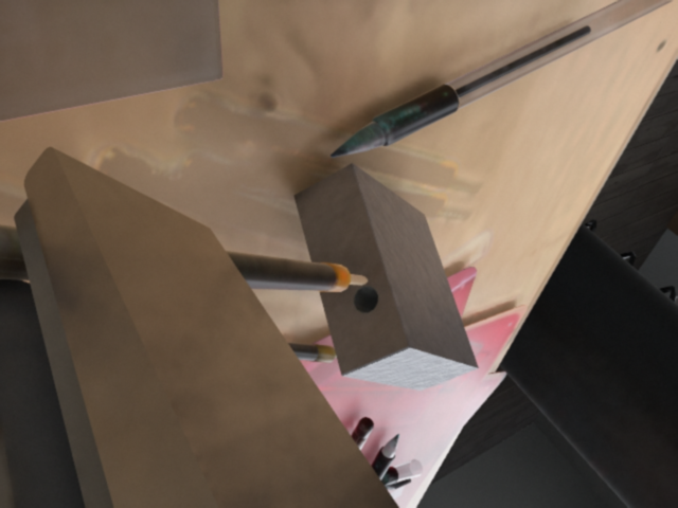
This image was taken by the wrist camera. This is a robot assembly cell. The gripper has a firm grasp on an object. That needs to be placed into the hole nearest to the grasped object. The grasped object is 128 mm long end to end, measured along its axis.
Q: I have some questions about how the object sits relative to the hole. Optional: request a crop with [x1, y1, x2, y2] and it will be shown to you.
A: [270, 210, 410, 350]
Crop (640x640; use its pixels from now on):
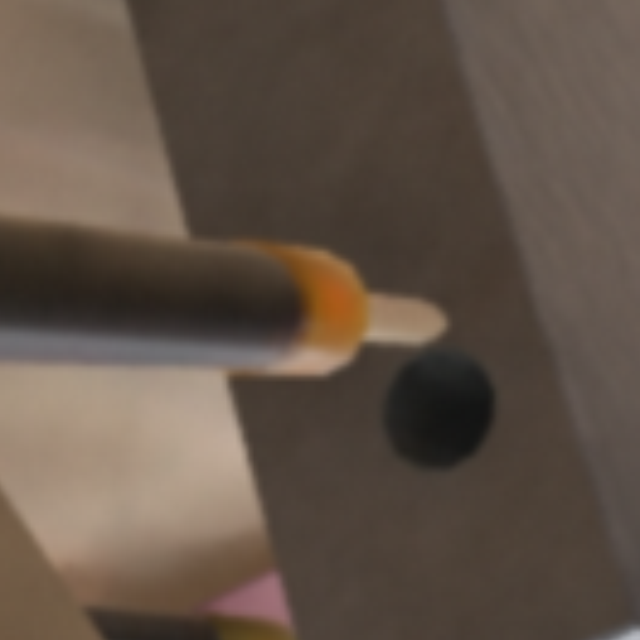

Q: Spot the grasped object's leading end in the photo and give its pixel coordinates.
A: x=438, y=323

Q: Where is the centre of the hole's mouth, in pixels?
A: x=438, y=409

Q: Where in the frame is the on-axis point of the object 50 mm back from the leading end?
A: x=64, y=293

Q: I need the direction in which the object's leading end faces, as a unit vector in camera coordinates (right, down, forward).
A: [0.33, 0.06, 0.94]

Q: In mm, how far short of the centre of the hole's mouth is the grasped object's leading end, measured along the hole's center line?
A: 2.0 mm

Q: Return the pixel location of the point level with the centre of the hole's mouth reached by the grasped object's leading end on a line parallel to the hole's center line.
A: x=455, y=330

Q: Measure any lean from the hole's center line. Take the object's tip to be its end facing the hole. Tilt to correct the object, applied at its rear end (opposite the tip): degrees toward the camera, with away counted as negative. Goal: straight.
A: -15°

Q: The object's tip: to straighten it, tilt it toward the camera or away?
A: Toward, by 15°.

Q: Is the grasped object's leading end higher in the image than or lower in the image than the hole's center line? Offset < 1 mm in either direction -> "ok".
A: higher

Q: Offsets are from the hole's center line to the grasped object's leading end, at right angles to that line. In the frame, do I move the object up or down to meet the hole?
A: down

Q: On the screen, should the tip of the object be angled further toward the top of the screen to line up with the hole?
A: No

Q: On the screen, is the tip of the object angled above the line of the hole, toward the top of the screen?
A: Yes

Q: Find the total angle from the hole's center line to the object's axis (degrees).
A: 16 degrees
